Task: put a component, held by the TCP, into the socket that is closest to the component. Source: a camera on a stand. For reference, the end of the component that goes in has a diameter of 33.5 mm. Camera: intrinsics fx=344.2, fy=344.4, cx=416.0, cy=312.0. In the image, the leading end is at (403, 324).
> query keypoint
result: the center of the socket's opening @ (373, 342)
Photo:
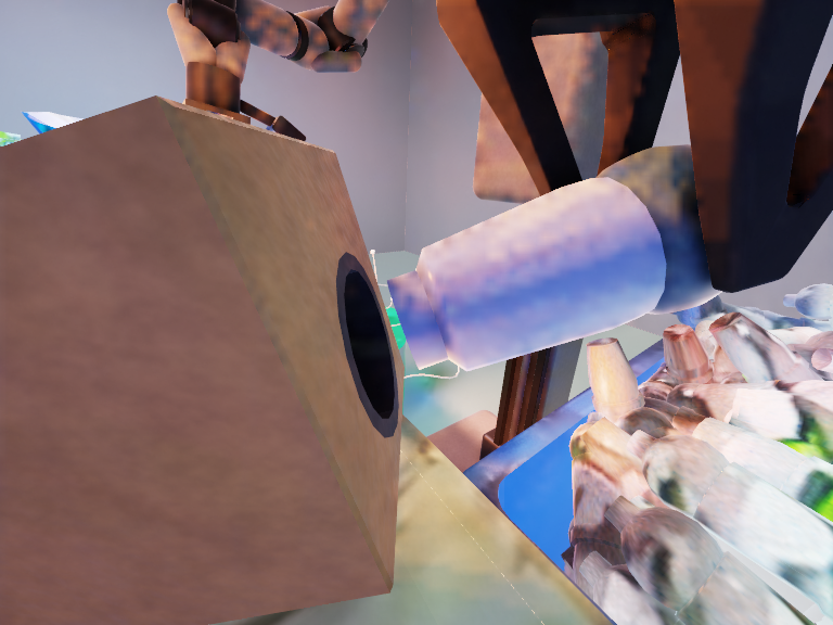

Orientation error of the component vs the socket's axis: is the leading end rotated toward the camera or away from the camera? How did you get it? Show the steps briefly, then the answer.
Leading end at (403, 324)
50 mm back along its center line: (604, 251)
If it were straight, that would be at (622, 270)
The difference has a component of 9.6 px away from the camera
At about 2.2 px/mm, that's 9.6 / 2.2 = 4.4 mm
Its rear end leans asin(4.4 / 50) = 5° that way, so its leading end points toward the camera
Answer: toward

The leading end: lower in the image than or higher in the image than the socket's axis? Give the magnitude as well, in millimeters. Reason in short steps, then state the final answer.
Leading end at (403, 324), socket at (373, 342)
Gap along the axis ≈ 7.5 mm
Pushed straight in, it lands at (372, 332)
Its miss has a component of 9.9 px up in the image
Scale that way ≈ 4.31 px/mm
Offset = 9.9 / 4.31 = 2.3 mm
Answer: 2.3 mm higher
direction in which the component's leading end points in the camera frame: [-0.94, 0.34, 0.00]
